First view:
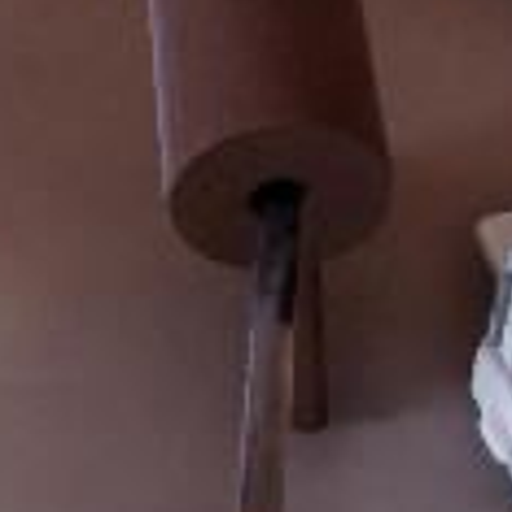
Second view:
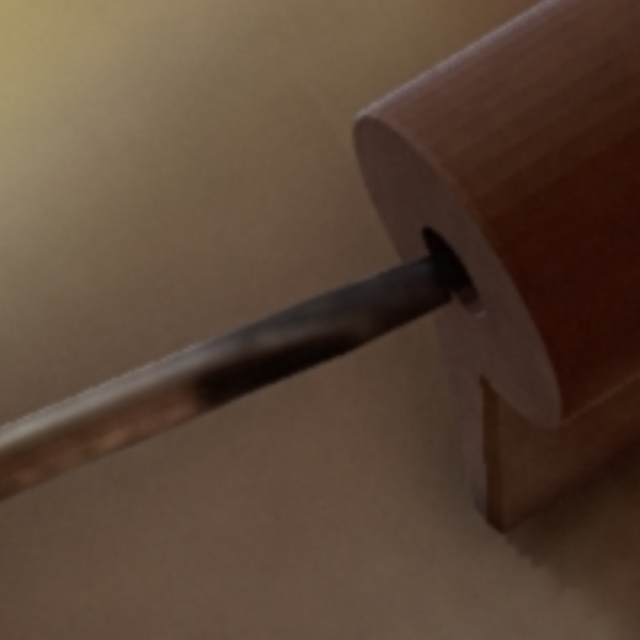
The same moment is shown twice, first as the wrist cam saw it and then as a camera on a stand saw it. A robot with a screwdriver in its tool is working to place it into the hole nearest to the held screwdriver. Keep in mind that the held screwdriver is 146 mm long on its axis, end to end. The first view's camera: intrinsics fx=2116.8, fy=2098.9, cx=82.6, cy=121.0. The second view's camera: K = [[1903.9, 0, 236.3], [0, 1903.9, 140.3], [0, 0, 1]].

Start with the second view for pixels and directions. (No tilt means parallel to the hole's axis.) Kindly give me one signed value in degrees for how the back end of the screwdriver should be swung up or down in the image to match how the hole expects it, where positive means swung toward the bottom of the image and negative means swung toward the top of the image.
+9°
